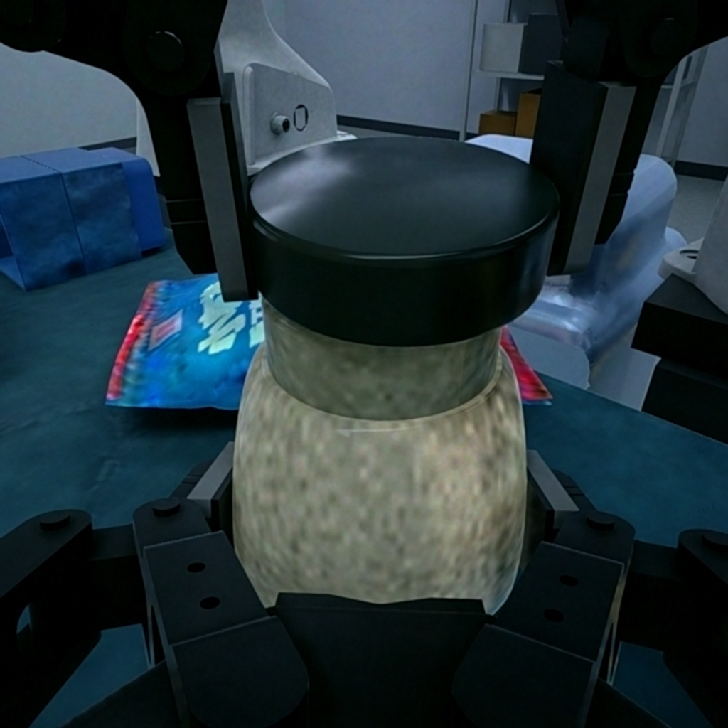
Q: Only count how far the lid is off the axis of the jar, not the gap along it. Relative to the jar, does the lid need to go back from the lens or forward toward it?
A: Back from the lens, 4 mm.
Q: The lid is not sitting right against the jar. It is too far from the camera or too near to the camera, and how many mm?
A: Too near to the camera, by 4 mm.
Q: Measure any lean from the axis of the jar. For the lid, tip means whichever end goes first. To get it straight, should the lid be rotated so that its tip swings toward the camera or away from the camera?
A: Toward the camera
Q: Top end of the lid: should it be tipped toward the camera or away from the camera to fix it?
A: away
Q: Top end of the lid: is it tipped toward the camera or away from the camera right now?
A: toward
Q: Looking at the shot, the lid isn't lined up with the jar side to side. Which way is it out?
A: Right
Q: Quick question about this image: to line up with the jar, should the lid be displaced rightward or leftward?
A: It should be displaced leftward.
